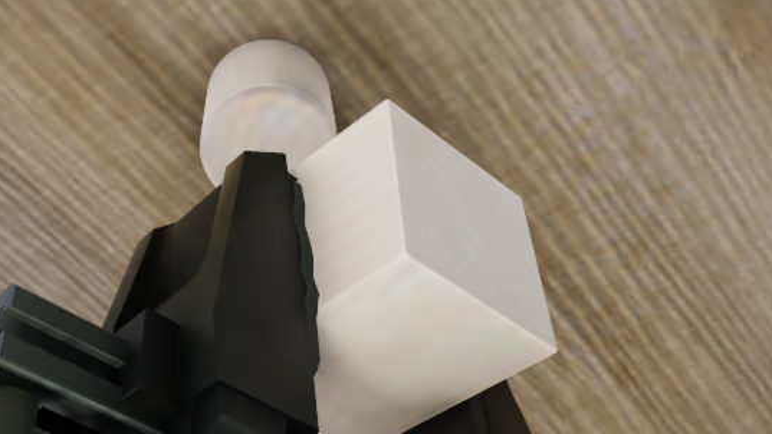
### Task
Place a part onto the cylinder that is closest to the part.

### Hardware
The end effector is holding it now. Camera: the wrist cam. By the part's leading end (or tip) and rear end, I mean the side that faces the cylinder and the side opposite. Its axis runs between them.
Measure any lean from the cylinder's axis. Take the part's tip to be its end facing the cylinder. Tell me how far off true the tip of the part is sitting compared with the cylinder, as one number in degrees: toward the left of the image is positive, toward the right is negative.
-3°
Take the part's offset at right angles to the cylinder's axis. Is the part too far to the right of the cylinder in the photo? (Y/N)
Y
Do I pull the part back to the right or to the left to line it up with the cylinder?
left
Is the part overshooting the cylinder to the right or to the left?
right
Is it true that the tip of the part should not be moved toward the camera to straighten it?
Yes
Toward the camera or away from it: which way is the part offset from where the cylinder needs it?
Toward
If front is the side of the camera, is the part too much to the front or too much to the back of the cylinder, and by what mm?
Too much to the front, 5.2 mm.
